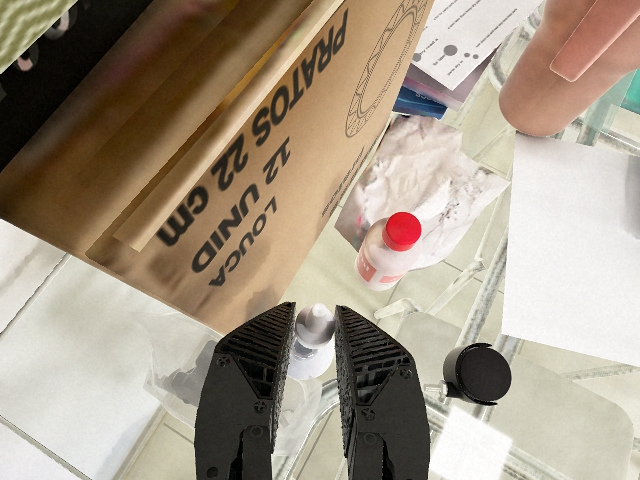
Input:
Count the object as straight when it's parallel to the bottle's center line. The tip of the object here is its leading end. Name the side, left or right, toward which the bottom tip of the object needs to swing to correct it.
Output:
right

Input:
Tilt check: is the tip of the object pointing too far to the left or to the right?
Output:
left

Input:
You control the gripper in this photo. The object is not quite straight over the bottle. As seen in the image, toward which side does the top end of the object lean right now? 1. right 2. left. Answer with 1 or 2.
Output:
1

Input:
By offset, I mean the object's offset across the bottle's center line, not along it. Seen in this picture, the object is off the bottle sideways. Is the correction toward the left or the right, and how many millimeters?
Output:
Toward the left, 5.3 mm

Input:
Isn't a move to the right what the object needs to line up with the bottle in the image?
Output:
No

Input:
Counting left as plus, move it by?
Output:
5.3 mm

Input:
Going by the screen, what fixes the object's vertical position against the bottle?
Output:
Bring it lower

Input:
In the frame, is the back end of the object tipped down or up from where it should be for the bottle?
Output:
up

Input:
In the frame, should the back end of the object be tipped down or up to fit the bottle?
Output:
down

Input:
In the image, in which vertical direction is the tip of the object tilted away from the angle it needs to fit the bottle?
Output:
Down
